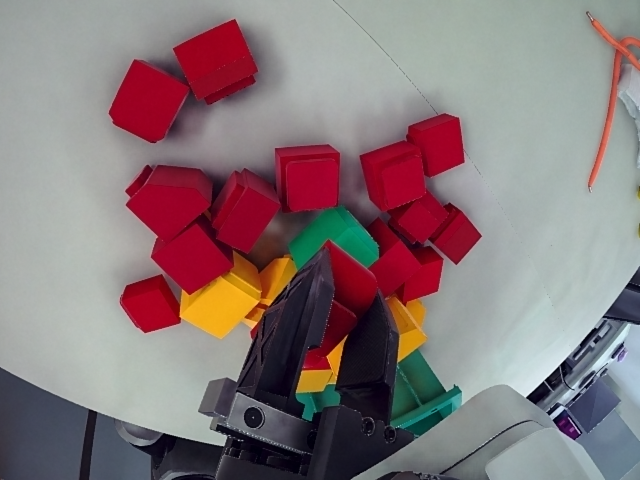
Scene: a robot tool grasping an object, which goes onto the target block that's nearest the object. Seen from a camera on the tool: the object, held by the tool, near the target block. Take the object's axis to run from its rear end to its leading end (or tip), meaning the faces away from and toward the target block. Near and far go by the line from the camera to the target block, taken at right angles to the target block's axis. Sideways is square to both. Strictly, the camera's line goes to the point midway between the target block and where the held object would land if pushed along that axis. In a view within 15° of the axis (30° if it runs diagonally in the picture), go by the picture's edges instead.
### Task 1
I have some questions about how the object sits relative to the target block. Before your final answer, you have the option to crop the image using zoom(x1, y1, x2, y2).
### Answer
zoom(180, 180, 430, 430)
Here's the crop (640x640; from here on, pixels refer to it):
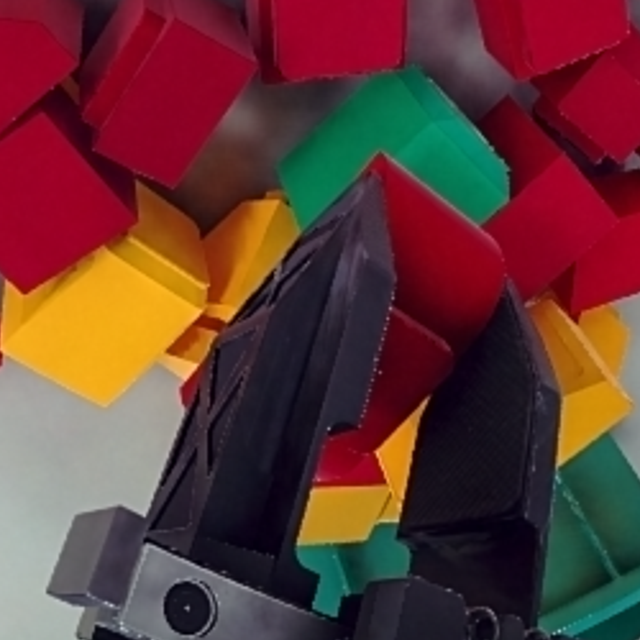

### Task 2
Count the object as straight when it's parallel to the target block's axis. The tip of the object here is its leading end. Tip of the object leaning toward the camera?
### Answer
No

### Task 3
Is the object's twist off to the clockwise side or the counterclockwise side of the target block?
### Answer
counterclockwise

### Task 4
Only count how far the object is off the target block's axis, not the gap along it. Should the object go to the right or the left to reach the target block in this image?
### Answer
The right

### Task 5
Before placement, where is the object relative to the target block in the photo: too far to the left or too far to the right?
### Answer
It's too far to the left.

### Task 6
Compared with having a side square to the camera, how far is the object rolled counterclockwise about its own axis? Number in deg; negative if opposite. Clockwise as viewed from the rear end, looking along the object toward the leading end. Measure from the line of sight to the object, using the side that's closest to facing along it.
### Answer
31
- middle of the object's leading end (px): [335, 315]
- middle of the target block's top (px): [411, 216]
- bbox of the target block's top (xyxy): [302, 116, 512, 302]
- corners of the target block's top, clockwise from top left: [302, 235], [436, 116], [512, 197], [389, 302]
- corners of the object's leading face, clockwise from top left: [379, 149], [493, 238], [298, 454], [178, 388]
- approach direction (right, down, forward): [-0.27, -0.49, 0.82]
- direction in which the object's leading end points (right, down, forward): [-0.22, -0.31, 0.93]
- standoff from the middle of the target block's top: 22.3 mm
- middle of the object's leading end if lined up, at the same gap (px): [447, 276]
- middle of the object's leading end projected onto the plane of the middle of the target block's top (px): [309, 250]
